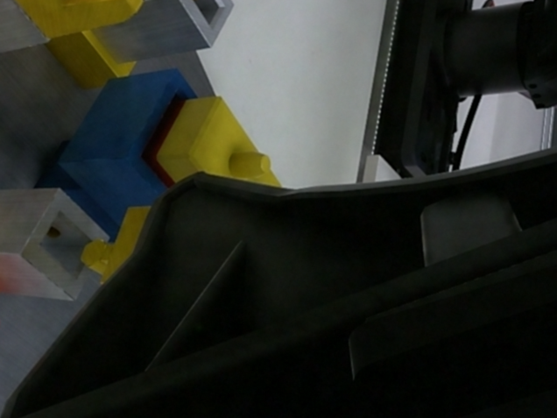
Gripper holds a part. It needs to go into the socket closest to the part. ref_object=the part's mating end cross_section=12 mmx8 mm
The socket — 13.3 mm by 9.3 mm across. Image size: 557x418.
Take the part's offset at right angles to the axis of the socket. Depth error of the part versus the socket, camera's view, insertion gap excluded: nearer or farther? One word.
farther

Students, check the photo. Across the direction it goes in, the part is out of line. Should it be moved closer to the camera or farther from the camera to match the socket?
Closer

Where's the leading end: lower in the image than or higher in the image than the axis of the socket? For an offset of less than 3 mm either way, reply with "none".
Lower

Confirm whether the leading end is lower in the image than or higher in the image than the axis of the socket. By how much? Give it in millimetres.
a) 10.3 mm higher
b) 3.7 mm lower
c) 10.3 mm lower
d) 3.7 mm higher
b

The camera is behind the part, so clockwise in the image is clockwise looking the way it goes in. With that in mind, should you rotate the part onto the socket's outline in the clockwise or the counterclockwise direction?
Rotate it in the clockwise direction.

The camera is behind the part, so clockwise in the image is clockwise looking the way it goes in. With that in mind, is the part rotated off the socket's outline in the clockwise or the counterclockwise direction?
It's rotated off in the counterclockwise direction.

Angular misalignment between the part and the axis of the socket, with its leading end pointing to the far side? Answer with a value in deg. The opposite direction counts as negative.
7

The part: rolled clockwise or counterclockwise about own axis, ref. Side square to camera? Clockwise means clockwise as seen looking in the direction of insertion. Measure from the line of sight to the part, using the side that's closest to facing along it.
Clockwise
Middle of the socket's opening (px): (68, 245)
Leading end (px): (99, 261)
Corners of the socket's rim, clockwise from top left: (59, 212), (94, 244), (76, 277), (39, 245)
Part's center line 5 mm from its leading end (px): (110, 261)
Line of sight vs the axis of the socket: 40°
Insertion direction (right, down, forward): [-0.80, -0.03, 0.59]
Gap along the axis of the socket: 3.3 mm
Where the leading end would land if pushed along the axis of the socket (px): (91, 260)
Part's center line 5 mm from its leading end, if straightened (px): (112, 261)
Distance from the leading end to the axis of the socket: 9.1 mm
